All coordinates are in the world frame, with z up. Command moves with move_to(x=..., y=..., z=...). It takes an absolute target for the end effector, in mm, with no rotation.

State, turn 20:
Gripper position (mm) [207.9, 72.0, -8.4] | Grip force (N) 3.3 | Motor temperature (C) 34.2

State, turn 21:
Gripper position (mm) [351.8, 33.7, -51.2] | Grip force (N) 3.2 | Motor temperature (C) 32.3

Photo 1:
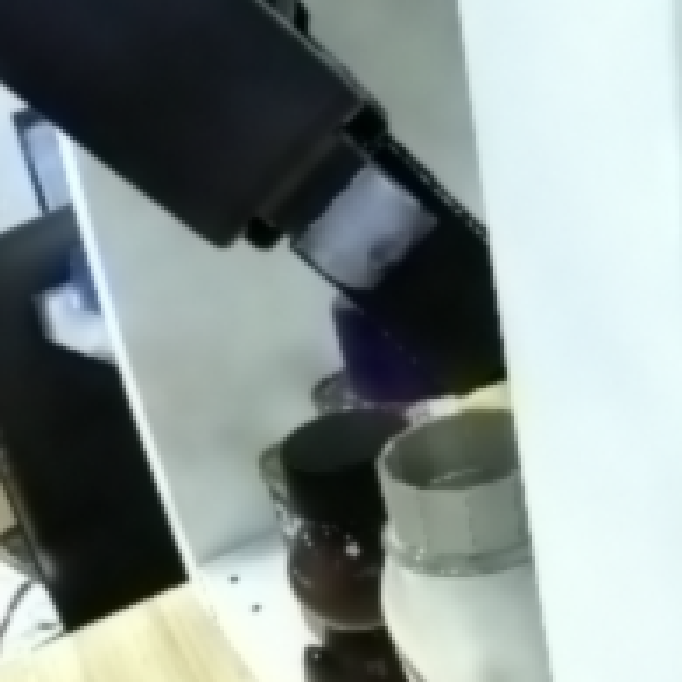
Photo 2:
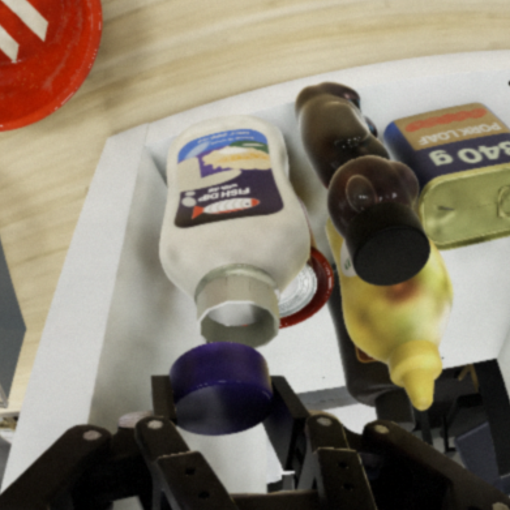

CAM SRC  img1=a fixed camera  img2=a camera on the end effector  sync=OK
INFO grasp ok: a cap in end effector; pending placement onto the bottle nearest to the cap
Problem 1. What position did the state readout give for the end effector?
[351.8, 33.7, -51.2]
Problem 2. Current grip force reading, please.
3.2 N
